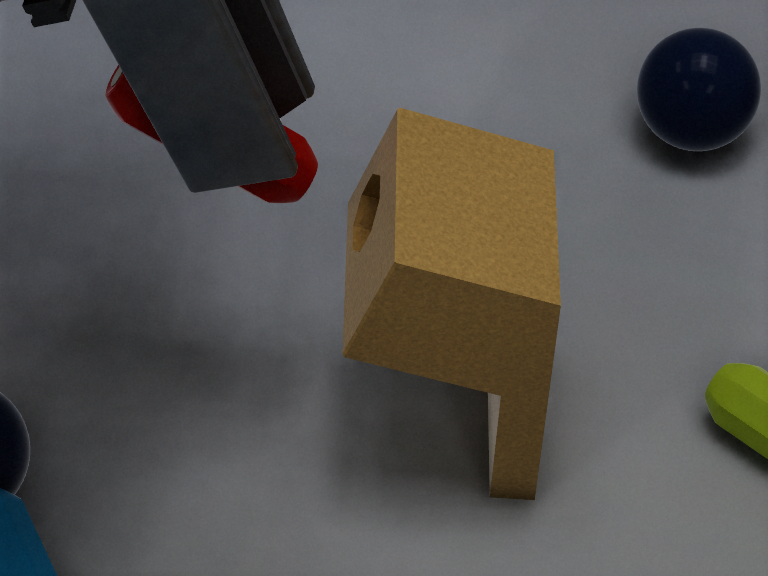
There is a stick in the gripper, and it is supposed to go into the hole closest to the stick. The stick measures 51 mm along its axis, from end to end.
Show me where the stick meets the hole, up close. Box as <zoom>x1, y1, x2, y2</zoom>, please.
<zoom>50, 0, 460, 410</zoom>
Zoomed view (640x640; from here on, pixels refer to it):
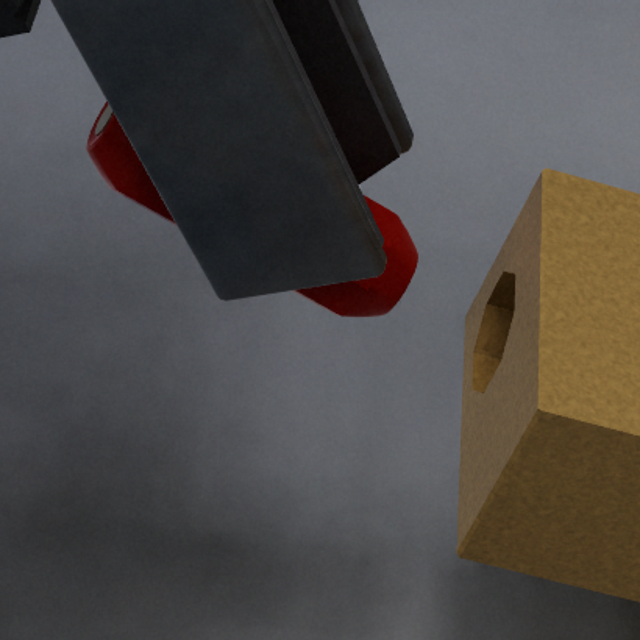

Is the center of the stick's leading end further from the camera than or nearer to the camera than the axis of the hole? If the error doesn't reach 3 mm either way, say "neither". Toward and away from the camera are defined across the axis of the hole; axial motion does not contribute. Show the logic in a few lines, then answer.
Leading end at (399,283), hole at (493,331)
Gap along the axis ≈ 14.8 mm
Pushed straight in, it lands at (493,308)
Its miss has a component of 6.4 px further from the camera
Scale that way ≈ 1.58 px/mm
Offset = 6.4 / 1.58 = 4.1 mm
Answer: Further

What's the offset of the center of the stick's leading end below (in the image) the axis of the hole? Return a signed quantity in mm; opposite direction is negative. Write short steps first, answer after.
Leading end at (399,283), hole at (493,331)
Gap along the axis ≈ 14.8 mm
Pushed straight in, it lands at (493,308)
Its miss has a component of 22.3 px toward the top of the picture
Scale that way ≈ 6.73 px/mm
Offset = 22.3 / 6.73 = 3.3 mm
Answer: -3.3

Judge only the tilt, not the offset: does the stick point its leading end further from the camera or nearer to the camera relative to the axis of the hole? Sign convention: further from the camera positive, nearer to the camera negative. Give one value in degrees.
5

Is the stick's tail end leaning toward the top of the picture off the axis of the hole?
Yes

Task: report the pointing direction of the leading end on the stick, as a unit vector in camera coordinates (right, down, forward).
[0.82, 0.46, 0.33]

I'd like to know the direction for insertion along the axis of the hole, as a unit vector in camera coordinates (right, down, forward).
[0.94, 0.24, 0.25]
